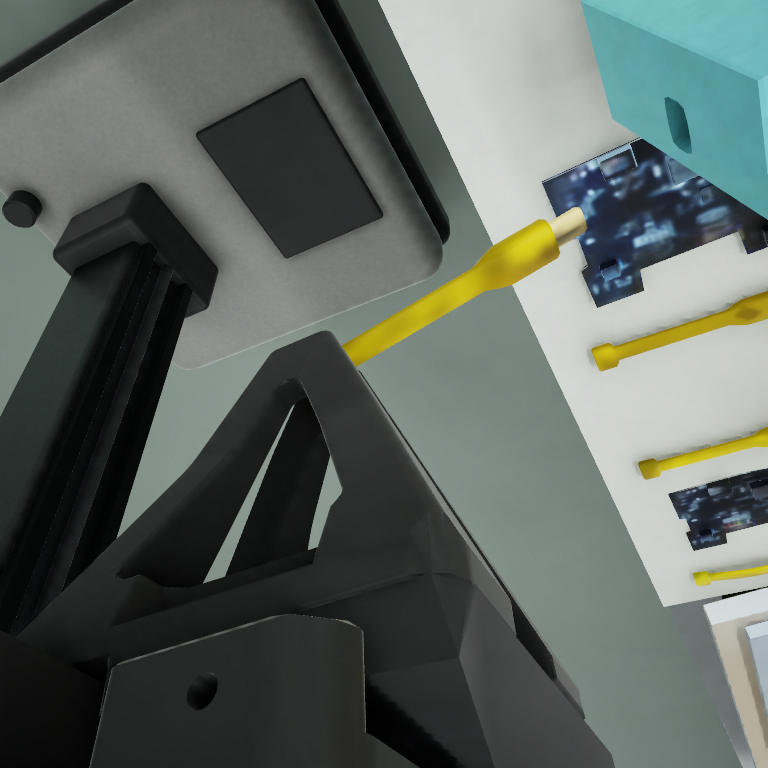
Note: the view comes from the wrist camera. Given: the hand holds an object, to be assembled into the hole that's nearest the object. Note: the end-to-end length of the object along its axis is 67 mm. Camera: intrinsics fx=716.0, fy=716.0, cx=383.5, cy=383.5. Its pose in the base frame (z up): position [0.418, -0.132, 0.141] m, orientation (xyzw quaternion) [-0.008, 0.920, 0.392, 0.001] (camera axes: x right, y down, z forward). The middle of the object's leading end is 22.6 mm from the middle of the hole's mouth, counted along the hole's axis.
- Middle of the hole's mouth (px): (678, 126)
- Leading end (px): (583, 217)
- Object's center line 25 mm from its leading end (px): (474, 282)
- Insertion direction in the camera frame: [0.85, -0.52, -0.10]
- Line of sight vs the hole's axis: 67 degrees
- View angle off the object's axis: 77 degrees
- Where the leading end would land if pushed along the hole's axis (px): (683, 156)
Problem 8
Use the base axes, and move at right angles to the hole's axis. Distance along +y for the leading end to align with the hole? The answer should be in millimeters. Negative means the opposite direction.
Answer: -6
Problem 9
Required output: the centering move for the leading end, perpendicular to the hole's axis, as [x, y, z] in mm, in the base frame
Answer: [3.2, -6.5, 0.7]
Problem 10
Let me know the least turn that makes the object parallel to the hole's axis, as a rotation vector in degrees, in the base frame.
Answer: [1, -1, 0]
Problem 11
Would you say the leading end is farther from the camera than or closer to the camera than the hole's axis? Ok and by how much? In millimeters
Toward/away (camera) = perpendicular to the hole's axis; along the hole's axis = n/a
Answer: 5 mm farther
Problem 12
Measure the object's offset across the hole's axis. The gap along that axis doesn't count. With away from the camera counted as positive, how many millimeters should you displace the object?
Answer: -5 mm
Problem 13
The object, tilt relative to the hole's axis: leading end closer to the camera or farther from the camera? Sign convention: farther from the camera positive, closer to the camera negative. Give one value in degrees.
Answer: -1
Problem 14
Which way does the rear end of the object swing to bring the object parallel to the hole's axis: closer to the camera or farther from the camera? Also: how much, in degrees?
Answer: 1 degree closer
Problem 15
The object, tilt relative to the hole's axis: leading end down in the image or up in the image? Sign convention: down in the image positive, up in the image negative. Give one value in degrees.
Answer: 1
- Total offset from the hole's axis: 7 mm
